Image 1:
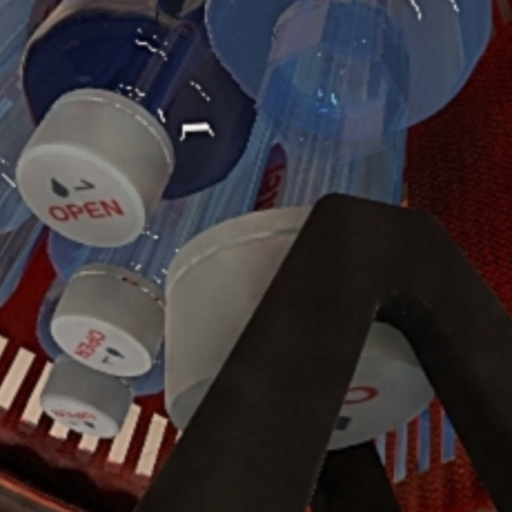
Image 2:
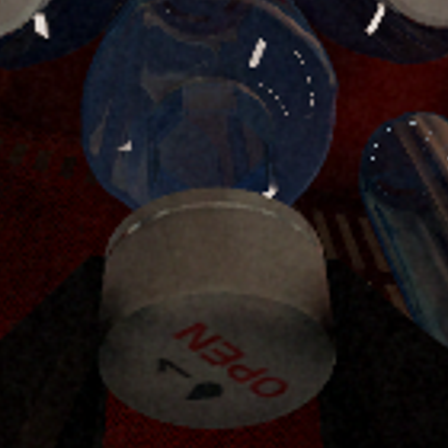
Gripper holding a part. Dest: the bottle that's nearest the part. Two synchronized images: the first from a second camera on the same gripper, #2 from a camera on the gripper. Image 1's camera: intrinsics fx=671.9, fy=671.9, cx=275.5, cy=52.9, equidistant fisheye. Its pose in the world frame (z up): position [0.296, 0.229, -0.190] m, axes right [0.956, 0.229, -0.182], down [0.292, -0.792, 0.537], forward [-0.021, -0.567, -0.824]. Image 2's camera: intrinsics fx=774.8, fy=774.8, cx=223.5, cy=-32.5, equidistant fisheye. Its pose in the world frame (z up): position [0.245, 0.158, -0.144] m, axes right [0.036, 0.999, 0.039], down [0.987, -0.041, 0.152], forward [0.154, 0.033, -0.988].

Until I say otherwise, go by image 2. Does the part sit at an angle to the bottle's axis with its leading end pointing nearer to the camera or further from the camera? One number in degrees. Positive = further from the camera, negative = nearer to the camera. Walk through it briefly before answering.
Leading end at (214, 267)
10 mm back along its center line: (215, 318)
If it were straight, that would be at (216, 304)
The difference has a component of 15.3 px further from the camera
At about 5.88 px/mm, that's 15.3 / 5.88 = 2.6 mm
Its tail end leans asin(2.6 / 10) = 15° that way, so its leading end points nearer to the camera
Answer: -15
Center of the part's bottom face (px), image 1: (289, 280)
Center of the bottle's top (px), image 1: (329, 107)
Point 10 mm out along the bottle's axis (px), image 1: (321, 144)
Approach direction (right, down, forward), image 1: [0.18, -0.54, 0.82]
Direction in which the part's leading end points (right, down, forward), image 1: [-0.07, -0.61, 0.79]
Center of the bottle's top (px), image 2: (212, 169)
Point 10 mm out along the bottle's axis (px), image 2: (213, 191)
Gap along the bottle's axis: 37.4 mm
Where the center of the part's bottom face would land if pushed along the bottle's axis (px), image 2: (208, 167)
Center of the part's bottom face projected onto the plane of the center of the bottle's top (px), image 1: (326, 109)
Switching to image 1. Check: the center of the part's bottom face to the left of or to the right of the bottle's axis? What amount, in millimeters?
Left, 0.4 mm
